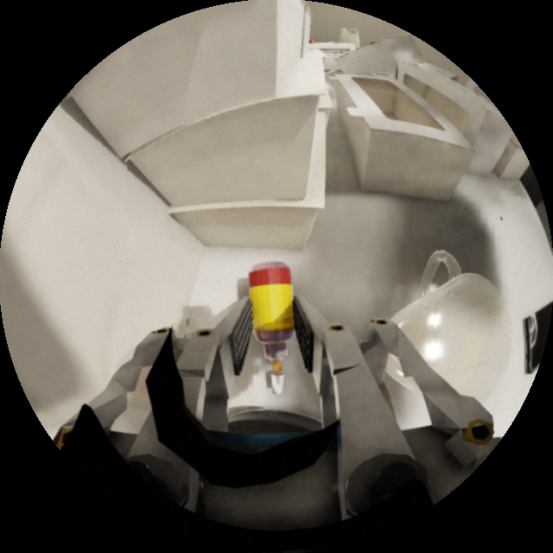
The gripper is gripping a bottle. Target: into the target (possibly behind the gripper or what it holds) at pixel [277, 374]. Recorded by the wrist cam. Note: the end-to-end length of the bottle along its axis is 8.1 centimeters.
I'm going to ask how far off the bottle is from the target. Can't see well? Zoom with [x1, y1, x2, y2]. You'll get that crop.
[220, 310, 320, 410]
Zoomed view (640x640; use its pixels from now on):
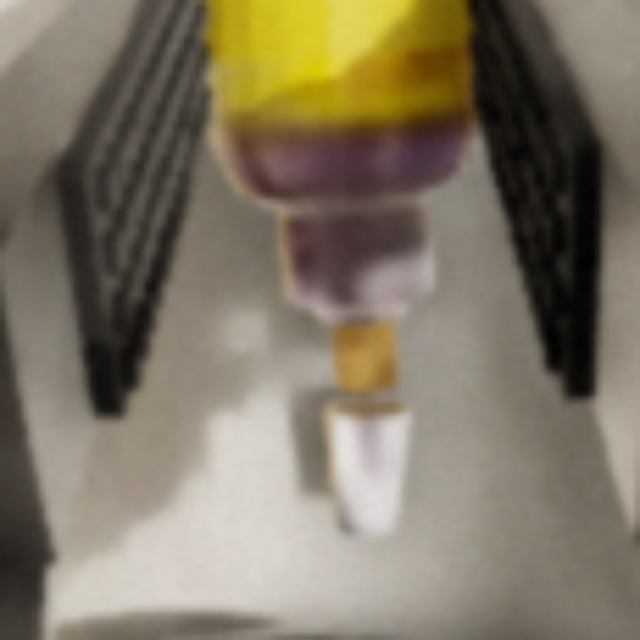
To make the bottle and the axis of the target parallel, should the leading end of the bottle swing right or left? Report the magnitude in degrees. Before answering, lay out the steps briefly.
Leading end at [367, 381]
30 mm back along its center line: [347, 139]
If it were straight, that would be at [370, 137]
The difference has a component of 23.2 px left
At about 8.58 px/mm, that's 23.2 / 8.58 = 2.7 mm
Its tail end leans asin(2.7 / 30) = 5° that way, so its leading end points right
Answer: 5° left
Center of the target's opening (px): [367, 408]
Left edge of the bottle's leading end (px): [335, 384]
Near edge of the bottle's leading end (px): [367, 391]
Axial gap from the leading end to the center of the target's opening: 5.5 mm
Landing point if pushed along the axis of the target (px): [366, 424]
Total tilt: 7°
